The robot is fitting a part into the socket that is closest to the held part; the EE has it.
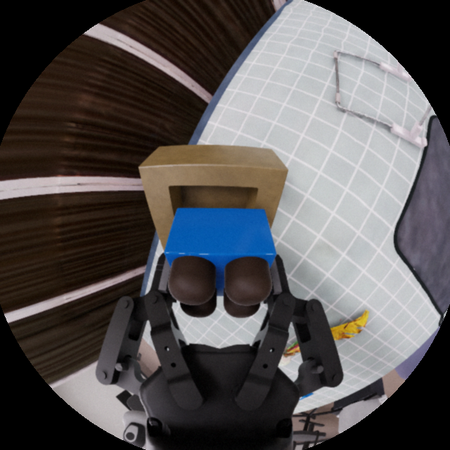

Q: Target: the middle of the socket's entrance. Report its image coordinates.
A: (212, 220)
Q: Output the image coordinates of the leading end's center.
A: (220, 237)
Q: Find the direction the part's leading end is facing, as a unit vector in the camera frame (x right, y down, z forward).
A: [-0.01, -0.70, 0.71]
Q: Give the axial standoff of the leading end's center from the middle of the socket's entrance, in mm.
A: 8.9
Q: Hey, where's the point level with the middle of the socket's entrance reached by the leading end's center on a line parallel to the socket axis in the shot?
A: (220, 229)
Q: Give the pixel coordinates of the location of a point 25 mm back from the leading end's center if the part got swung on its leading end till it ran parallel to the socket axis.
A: (220, 263)
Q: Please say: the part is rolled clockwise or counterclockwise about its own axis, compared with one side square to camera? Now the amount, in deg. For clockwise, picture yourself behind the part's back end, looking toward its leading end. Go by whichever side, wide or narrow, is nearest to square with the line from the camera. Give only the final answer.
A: 0°
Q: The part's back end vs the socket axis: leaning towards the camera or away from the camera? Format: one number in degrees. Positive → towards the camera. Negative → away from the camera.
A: -1
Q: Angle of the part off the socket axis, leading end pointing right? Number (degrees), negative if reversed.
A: 0
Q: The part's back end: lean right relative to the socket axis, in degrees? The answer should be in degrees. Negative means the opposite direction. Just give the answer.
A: 0
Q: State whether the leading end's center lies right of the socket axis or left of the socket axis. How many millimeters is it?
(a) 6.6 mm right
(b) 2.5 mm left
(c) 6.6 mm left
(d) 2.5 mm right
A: a
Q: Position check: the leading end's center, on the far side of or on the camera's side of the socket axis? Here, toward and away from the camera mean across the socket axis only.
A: far side
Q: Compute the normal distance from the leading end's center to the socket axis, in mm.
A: 12.9
